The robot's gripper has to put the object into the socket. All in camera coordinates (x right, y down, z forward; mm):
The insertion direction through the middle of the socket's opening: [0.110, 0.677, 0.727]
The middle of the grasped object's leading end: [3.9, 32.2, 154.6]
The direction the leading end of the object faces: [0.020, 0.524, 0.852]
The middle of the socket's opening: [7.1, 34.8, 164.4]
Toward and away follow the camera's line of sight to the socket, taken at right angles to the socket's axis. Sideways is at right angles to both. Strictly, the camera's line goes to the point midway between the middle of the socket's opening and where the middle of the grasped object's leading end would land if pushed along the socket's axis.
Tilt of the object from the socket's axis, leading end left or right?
left
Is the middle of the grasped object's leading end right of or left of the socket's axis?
left
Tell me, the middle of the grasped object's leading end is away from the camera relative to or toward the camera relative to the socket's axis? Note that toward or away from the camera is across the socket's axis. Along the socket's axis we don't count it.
toward
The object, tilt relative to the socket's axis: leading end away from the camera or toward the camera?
away
